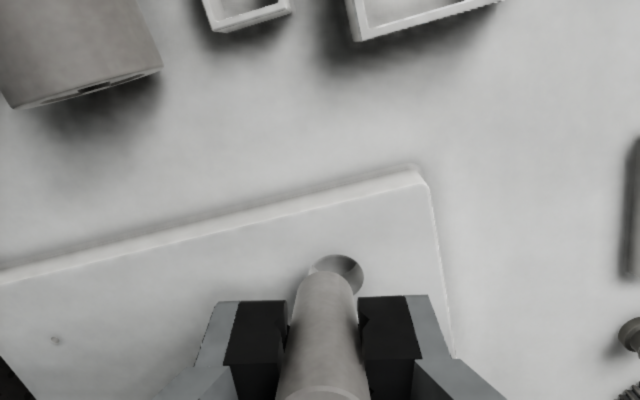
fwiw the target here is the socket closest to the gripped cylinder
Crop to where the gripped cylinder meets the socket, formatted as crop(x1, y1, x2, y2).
crop(210, 150, 460, 400)
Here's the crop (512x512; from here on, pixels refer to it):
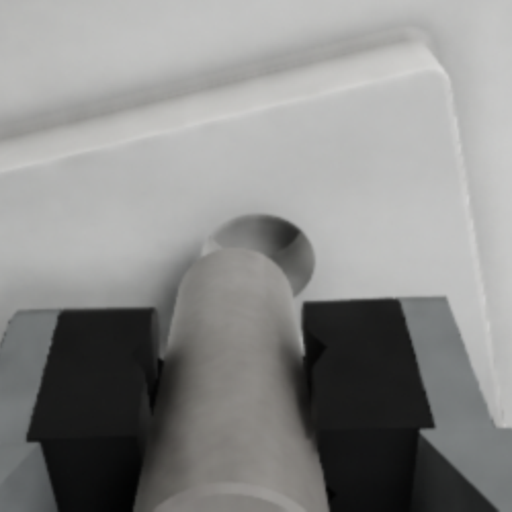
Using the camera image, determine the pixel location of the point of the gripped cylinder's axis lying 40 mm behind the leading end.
[231, 499]
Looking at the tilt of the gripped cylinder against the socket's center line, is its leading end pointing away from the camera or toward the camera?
Away
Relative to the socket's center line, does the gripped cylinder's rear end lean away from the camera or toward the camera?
Toward
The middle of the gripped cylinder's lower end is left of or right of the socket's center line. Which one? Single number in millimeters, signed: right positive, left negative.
-3.4
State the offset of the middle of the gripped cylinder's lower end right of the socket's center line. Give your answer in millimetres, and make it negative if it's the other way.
-3.4
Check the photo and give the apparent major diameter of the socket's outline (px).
113 px
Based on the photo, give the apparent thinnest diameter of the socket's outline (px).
93 px
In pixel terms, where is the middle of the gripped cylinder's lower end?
[235, 301]
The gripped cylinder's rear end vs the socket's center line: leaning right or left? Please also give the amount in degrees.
0°
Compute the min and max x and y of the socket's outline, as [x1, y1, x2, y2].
[201, 216, 313, 308]
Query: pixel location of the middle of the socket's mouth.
[257, 263]
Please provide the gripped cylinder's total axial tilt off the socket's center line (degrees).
15°
